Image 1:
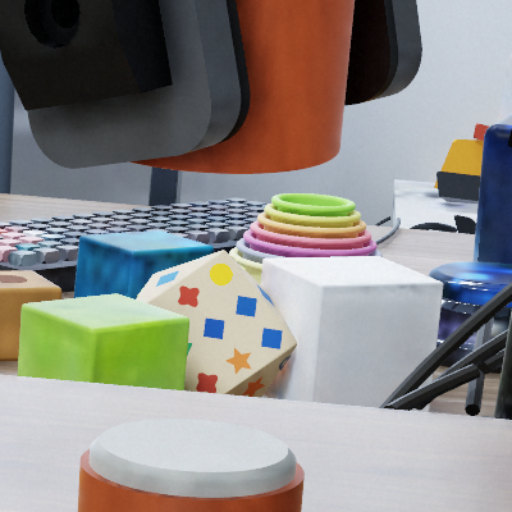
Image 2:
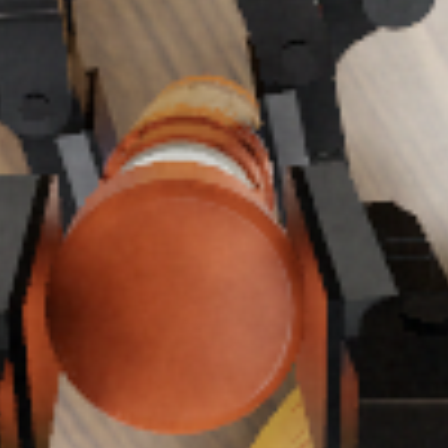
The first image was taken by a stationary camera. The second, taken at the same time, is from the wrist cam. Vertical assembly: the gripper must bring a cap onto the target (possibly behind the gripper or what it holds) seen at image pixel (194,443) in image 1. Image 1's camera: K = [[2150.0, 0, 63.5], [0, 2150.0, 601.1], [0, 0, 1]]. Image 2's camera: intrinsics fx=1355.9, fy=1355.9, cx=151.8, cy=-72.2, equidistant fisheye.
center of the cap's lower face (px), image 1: (208, 140)
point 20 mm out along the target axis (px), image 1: (208, 262)
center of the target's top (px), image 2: (179, 221)
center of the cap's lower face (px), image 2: (174, 272)
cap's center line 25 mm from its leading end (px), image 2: (176, 312)
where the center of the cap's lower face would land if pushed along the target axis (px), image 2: (190, 221)
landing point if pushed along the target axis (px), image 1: (185, 445)
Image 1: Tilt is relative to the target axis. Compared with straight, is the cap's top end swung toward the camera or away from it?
The top end is swung toward the camera.
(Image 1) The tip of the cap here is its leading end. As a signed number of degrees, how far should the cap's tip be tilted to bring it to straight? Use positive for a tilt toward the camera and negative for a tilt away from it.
+6°
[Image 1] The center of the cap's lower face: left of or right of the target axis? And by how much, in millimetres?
left, 1 mm
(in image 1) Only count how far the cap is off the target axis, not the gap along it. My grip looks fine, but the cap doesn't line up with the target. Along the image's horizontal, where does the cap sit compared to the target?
To the left of it.
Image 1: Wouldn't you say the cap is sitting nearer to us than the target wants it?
Yes
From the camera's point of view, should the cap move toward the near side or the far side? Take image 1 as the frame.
Toward the far side.
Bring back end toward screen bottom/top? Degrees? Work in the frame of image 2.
Toward screen bottom, 3°
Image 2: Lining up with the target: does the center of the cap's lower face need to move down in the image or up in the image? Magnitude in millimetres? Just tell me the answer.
0 mm
